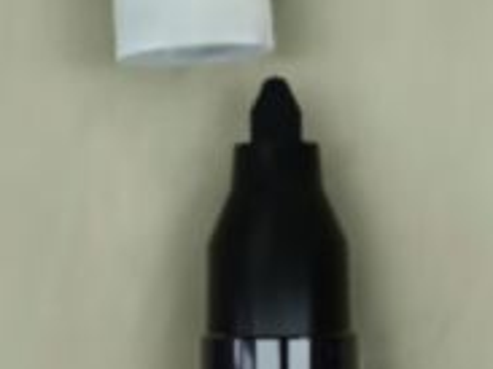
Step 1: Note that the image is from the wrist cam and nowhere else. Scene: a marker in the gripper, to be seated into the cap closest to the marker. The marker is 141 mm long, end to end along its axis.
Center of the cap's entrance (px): (195, 55)
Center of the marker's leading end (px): (275, 75)
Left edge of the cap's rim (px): (119, 60)
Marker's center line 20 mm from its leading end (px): (278, 295)
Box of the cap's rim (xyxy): [118, 43, 271, 65]
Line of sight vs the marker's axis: 82.3°
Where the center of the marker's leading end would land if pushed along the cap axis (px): (273, 52)
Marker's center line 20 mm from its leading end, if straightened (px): (292, 294)

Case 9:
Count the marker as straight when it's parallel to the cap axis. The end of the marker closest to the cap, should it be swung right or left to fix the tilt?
It should be swung left.

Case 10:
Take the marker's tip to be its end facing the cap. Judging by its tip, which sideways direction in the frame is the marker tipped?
Right

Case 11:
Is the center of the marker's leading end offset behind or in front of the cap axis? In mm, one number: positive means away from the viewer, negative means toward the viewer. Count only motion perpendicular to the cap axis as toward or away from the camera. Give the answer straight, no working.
2

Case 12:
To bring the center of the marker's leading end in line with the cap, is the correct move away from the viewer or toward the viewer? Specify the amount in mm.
Toward, 2 mm

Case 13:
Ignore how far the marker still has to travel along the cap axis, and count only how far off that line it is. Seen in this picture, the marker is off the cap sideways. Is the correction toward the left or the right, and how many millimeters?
Toward the left, 7 mm

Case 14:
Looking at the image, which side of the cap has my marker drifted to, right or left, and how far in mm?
Right, 7 mm

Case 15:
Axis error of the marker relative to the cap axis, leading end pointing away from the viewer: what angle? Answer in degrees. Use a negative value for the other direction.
1.5
